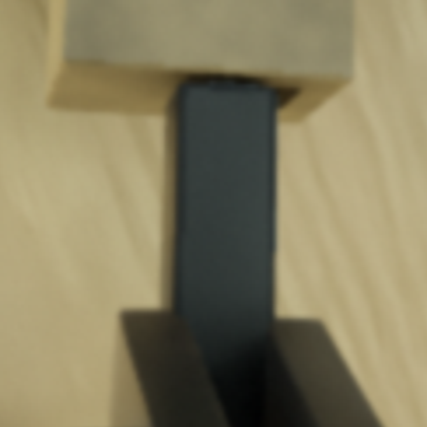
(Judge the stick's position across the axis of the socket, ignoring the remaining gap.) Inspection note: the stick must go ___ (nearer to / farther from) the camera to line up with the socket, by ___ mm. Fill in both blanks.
Farther from, 7.5 mm

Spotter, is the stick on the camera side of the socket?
Yes

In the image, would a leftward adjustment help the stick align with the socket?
No

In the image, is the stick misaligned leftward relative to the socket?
Yes

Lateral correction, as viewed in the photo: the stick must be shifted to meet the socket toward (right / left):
Right
